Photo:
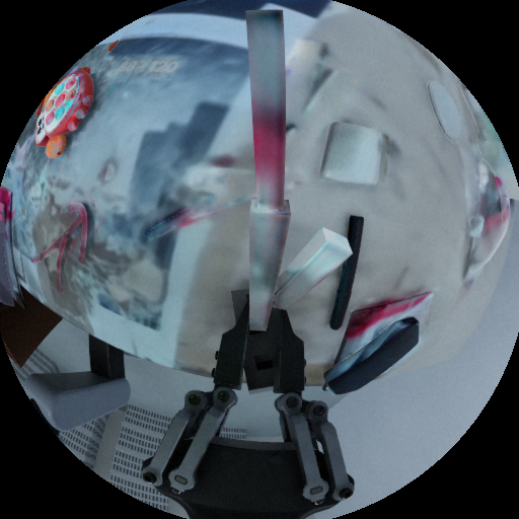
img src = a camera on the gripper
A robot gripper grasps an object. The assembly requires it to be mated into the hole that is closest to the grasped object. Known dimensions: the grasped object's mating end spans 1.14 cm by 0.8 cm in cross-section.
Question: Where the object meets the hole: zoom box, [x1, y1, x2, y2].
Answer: [190, 260, 300, 370]
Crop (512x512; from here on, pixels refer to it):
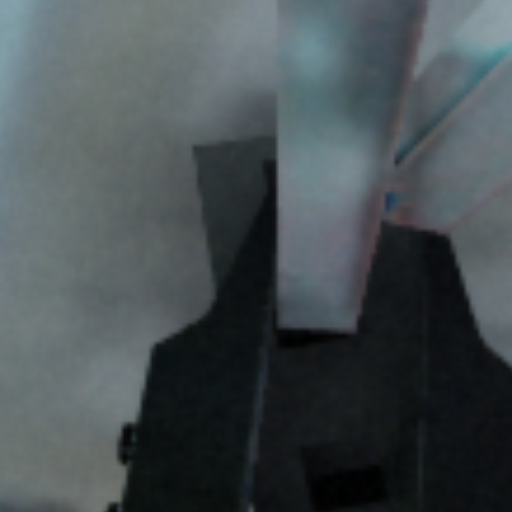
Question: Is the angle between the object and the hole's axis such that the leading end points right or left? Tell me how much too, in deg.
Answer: 0 degrees
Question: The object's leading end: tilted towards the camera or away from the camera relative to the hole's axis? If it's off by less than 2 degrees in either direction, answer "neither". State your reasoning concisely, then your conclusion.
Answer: Leading end at (318, 304)
50 mm back along its center line: (327, 125)
If it were straight, that would be at (333, 91)
The difference has a component of 34.2 px towards the camera
At about 7.97 px/mm, that's 34.2 / 7.97 = 4.3 mm
Its back end leans asin(4.3 / 50) = 5° that way, so its leading end points away from the camera
Answer: away
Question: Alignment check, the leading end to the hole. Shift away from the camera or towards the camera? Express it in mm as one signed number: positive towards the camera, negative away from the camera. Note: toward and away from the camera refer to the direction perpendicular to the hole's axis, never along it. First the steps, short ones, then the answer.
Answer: Leading end at (318, 304), hole at (317, 312)
Gap along the axis ≈ 1.6 mm
Pushed straight in, it lands at (317, 309)
Its miss has a component of 3.1 px away from the camera
Scale that way ≈ 6.01 px/mm
Offset = 3.1 / 6.01 = 0.5 mm
Answer: 0.5
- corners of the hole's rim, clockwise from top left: (267, 290), (353, 276), (368, 334), (278, 349)
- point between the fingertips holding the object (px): (355, 163)
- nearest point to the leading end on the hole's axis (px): (317, 307)
